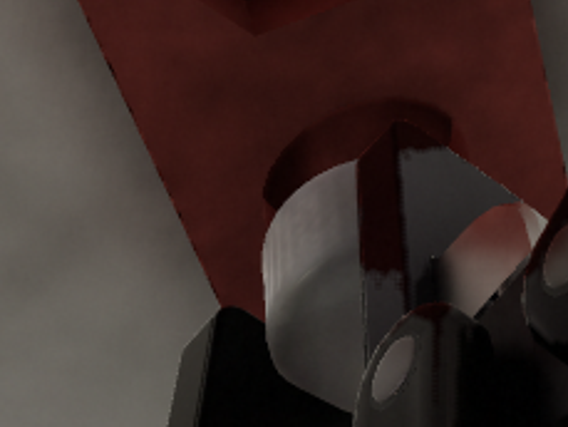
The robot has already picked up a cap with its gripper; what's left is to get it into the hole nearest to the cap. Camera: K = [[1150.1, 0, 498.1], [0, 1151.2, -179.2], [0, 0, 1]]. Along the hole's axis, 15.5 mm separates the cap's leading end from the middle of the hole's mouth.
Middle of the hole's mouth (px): (368, 184)
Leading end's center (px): (376, 250)
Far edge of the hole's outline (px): (392, 254)
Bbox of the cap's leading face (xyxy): [262, 156, 485, 337]
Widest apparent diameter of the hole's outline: 218 px
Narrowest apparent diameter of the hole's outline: 154 px
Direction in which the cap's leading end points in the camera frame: [-0.20, -0.36, 0.91]
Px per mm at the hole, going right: 7.5
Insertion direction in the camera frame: [-0.34, -0.43, 0.84]
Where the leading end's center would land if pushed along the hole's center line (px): (346, 163)
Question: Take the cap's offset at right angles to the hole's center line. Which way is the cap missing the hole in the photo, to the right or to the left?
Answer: It's missing it to the left.
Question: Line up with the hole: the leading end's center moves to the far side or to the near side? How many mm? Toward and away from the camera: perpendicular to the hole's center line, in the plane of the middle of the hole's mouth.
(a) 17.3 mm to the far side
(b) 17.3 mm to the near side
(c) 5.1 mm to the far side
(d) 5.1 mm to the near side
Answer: c
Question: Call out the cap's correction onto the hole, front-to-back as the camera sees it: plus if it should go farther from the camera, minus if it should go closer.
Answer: +5.1 mm
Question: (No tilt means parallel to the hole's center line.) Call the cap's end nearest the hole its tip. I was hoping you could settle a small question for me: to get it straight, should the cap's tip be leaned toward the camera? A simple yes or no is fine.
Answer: Yes
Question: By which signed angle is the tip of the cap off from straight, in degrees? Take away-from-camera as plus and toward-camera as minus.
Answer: +7°
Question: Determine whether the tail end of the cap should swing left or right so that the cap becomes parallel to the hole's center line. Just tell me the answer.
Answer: Right
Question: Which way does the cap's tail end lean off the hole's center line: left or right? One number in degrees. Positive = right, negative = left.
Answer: -7
